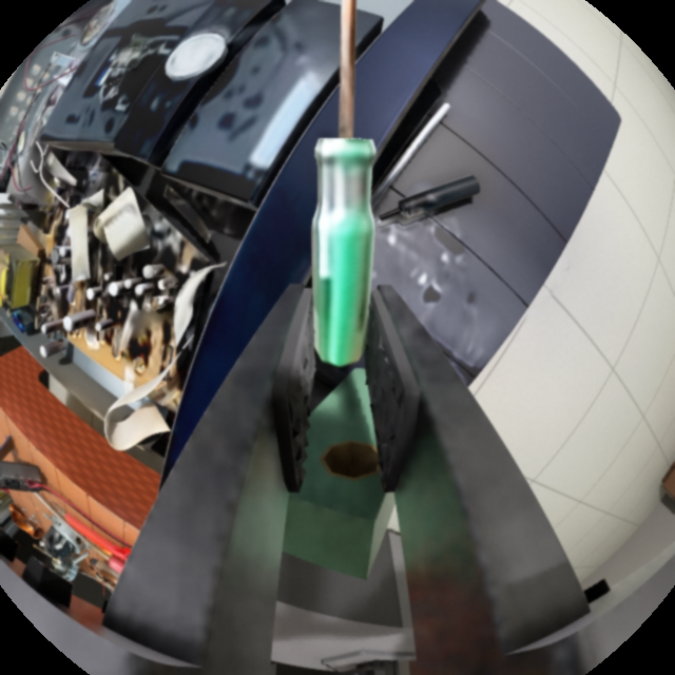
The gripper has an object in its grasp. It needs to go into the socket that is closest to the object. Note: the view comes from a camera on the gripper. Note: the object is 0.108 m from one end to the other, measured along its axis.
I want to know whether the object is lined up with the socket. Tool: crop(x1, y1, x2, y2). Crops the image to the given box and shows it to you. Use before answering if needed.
crop(80, 120, 480, 520)
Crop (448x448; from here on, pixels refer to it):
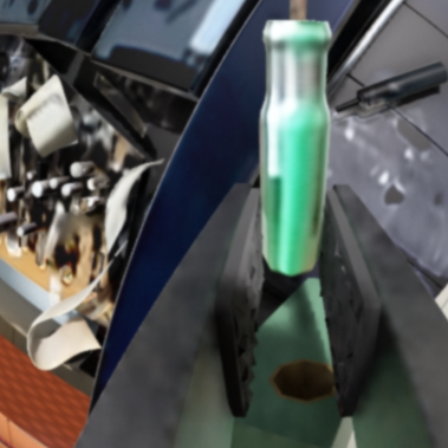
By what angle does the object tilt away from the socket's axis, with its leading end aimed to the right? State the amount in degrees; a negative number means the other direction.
-2
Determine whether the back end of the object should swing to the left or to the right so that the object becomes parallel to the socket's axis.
Left
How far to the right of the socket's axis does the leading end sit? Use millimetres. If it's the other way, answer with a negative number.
-4.2
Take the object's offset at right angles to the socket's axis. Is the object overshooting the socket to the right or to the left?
left
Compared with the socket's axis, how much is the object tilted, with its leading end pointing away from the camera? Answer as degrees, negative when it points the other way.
25
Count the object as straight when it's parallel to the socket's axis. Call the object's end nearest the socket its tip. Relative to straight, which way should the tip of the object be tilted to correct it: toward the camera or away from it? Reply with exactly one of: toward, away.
toward
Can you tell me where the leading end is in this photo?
(291, 260)
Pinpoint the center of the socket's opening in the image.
(305, 379)
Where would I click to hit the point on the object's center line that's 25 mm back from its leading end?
(293, 170)
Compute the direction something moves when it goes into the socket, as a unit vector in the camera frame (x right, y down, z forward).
[0.00, 0.97, 0.26]
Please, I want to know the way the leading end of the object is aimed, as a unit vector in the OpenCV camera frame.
[-0.02, 0.77, 0.64]
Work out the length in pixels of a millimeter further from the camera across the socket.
2.1
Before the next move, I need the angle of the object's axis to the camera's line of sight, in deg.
47
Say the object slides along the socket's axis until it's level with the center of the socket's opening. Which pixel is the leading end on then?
(291, 379)
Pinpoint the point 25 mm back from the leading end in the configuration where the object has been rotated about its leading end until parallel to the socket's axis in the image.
(291, 158)
